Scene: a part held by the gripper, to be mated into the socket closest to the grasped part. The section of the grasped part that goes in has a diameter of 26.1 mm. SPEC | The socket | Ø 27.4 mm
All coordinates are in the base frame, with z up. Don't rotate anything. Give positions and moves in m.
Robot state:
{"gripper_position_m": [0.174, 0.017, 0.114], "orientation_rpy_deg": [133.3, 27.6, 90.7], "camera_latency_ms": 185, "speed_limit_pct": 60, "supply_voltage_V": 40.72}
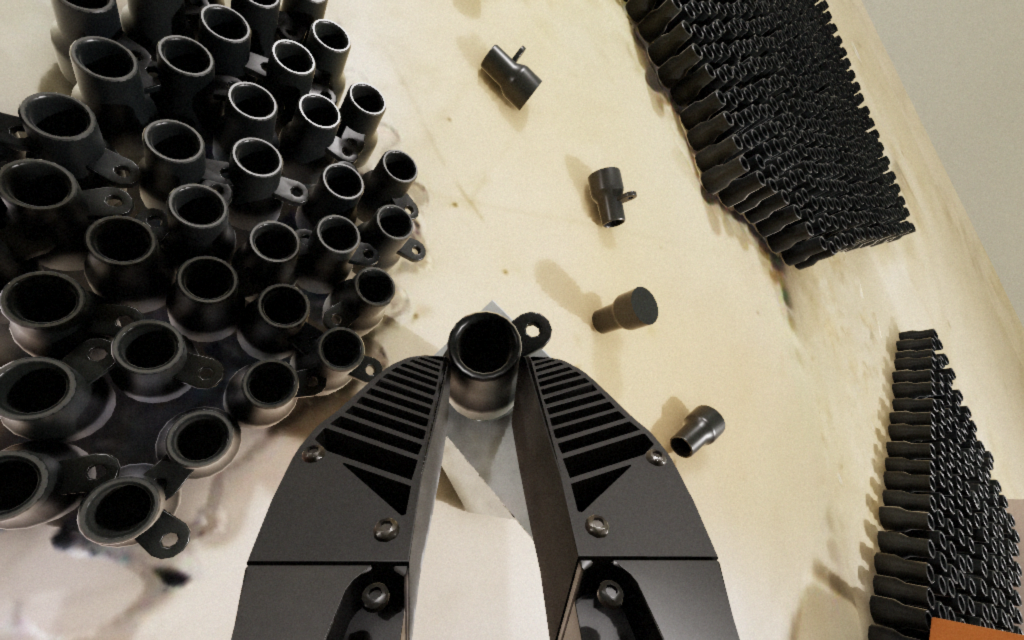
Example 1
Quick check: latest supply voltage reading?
40.72 V
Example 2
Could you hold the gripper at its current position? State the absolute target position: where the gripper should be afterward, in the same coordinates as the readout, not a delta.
[0.174, 0.017, 0.114]
